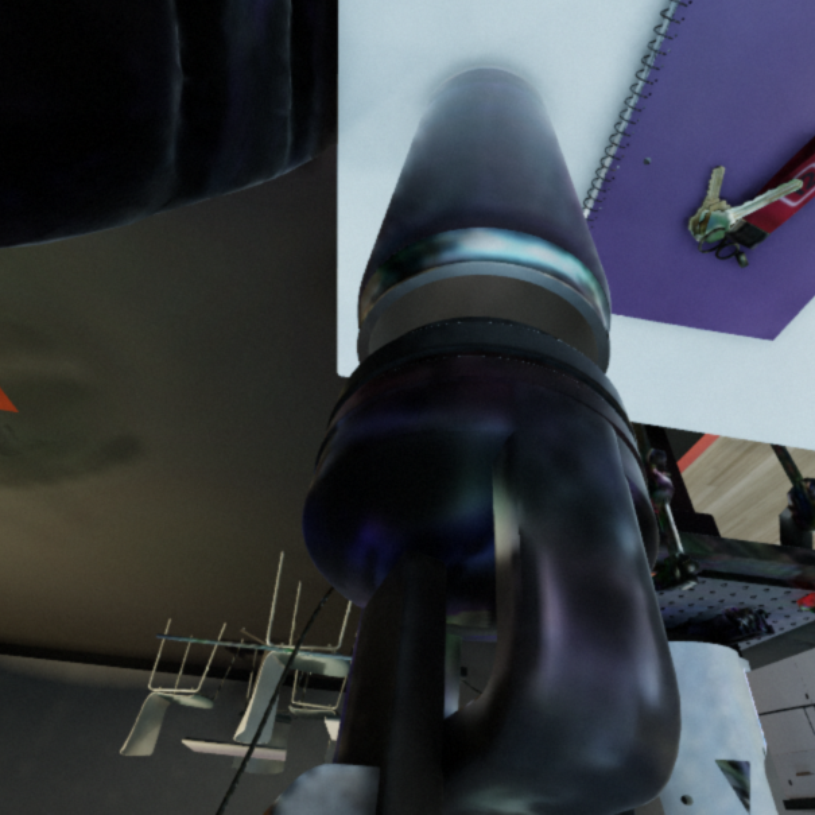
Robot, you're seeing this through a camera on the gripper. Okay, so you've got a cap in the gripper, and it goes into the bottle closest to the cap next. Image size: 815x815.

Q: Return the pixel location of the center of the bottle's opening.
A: (480, 365)

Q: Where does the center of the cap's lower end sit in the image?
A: (478, 420)

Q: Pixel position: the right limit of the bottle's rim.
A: (596, 368)

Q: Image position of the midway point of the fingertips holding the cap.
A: (472, 608)

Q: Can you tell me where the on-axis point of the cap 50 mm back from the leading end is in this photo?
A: (473, 623)

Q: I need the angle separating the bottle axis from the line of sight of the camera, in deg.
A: 48°

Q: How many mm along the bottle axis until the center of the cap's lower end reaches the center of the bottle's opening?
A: 18 mm

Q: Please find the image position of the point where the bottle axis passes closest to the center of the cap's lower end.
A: (480, 414)

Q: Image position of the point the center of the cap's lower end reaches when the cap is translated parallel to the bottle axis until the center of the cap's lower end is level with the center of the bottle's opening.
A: (479, 371)

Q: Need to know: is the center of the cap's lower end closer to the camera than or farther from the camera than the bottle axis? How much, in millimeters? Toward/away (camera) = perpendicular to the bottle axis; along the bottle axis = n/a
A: farther, 3 mm

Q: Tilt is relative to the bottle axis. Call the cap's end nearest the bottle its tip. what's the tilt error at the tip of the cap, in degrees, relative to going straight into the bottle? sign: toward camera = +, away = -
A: -10°

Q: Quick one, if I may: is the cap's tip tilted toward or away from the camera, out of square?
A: Away

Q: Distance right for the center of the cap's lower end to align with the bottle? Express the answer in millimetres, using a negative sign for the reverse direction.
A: 0
